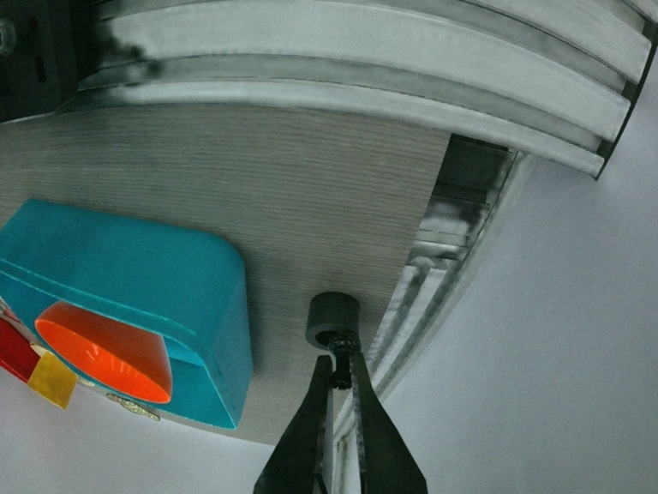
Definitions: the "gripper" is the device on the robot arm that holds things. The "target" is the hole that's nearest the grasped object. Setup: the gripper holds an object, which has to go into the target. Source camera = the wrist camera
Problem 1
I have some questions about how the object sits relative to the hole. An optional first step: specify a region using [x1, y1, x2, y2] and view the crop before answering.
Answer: [280, 290, 400, 410]
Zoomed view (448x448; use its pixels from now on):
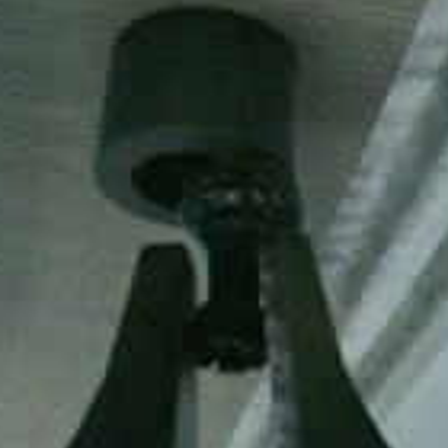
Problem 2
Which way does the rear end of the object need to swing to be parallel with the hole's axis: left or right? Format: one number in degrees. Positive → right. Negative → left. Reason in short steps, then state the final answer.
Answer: Leading end at [243, 192]
20 mm back along its center line: [232, 311]
If it were straight, that would be at [234, 318]
The difference has a component of 3.0 px left
At about 7.39 px/mm, that's 3.0 / 7.39 = 0.4 mm
Its rear end leans asin(0.4 / 20) = 1° that way, so its leading end points right
So: 1
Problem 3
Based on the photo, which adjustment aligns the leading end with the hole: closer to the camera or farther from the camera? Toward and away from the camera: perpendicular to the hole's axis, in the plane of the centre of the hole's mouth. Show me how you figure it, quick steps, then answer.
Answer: Leading end at [243, 192], hole at [193, 183]
Gap along the axis ≈ 4.0 mm
Pushed straight in, it lands at [245, 169]
Its miss has a component of 18.6 px closer to the camera
Scale that way ≈ 3.28 px/mm
Offset = 18.6 / 3.28 = 5.7 mm
So: farther
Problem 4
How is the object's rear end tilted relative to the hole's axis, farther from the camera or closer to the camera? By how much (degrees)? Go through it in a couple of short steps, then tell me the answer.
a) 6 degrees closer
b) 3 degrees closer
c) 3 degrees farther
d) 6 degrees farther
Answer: Leading end at [243, 192]
20 mm back along its center line: [232, 311]
If it were straight, that would be at [234, 318]
The difference has a component of 5.9 px closer to the camera
At about 2.82 px/mm, that's 5.9 / 2.82 = 2.1 mm
Its rear end leans asin(2.1 / 20) = 6° that way, so its leading end points farther from the camera
So: a
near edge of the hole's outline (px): [195, 151]
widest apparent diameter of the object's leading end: 119 px
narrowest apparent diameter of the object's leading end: 68 px
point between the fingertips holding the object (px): [229, 304]
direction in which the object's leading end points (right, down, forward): [0.11, -0.61, 0.79]
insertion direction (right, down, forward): [0.09, -0.69, 0.72]
